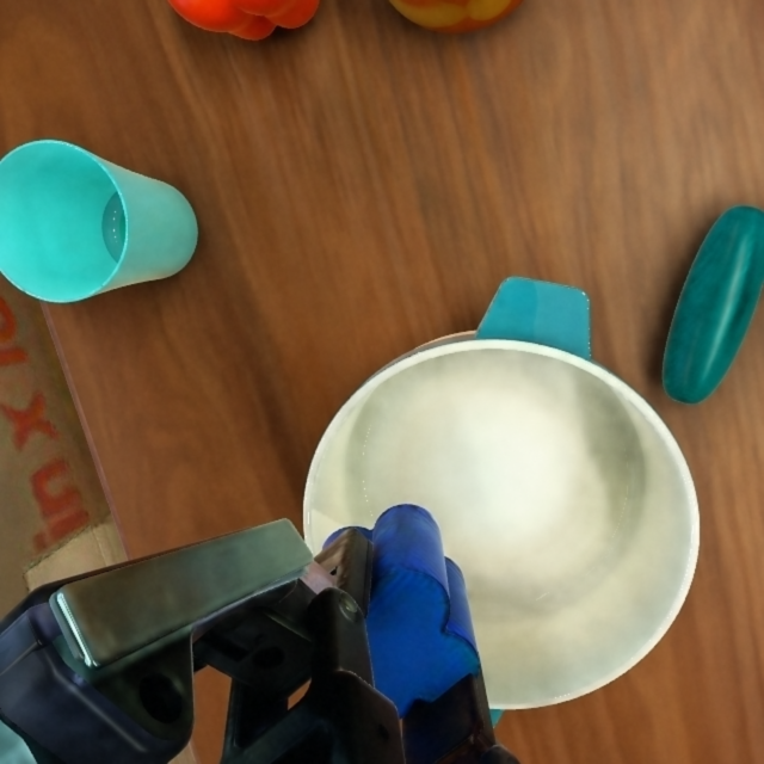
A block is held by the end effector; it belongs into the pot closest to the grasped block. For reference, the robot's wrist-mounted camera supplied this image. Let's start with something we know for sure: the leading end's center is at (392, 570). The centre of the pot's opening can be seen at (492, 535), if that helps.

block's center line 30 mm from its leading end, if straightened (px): (378, 625)
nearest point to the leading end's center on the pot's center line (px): (494, 561)
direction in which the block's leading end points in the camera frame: [0.03, -0.21, 0.98]
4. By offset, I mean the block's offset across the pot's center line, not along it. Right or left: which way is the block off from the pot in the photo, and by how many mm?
Left, 29.0 mm
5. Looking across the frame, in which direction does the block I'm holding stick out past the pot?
To the left.
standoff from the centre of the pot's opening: 18.6 mm
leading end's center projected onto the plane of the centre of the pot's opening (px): (399, 543)
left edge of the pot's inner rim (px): (308, 511)
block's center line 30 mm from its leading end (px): (391, 627)
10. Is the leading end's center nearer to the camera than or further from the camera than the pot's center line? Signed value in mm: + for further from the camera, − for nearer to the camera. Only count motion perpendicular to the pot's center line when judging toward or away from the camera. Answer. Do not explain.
7.0
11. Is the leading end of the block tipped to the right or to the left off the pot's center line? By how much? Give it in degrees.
left, 6 degrees
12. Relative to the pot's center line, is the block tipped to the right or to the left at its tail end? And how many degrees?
right, 6 degrees
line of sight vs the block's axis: 28 degrees
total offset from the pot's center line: 29.9 mm
